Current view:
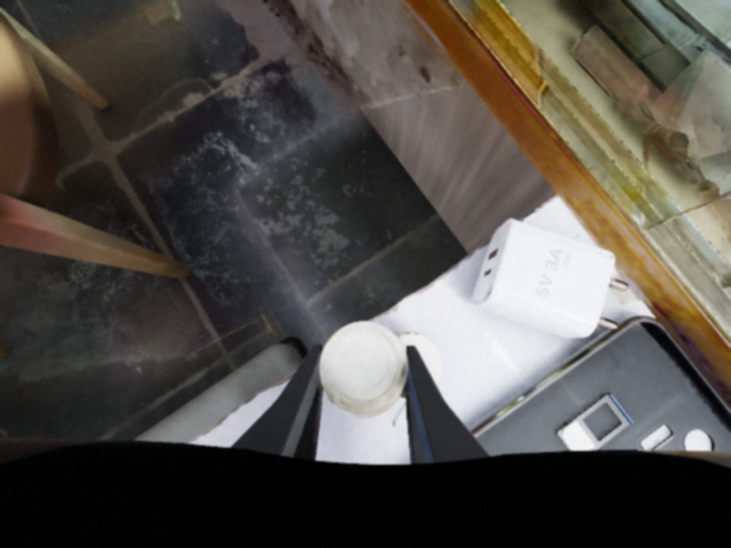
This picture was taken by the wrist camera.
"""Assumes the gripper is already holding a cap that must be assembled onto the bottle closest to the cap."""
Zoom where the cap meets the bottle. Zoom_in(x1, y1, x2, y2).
zoom_in(220, 260, 470, 510)
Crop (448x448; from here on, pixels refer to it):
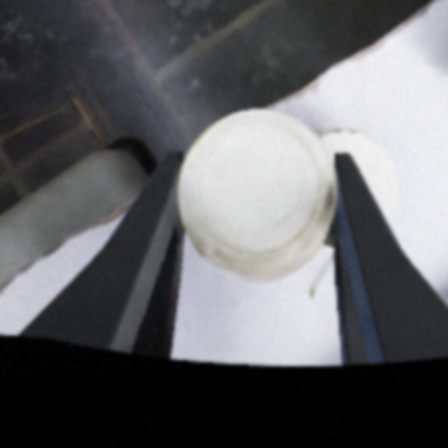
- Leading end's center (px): (258, 201)
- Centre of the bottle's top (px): (343, 189)
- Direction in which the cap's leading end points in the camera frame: [0.03, 0.43, 0.90]
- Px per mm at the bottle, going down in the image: 4.7
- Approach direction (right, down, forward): [0.02, 0.18, 0.98]
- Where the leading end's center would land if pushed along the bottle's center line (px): (259, 199)
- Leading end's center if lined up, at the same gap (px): (345, 190)

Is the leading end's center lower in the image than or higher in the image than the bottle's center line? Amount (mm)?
Lower, 2.1 mm

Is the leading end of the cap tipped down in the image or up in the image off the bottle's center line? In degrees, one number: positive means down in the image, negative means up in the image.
+15

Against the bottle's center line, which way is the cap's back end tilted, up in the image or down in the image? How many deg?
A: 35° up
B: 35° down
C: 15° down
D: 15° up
D

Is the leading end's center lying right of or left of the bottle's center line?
Left

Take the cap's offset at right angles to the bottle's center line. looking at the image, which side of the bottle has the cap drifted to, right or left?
left
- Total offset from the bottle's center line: 18.3 mm
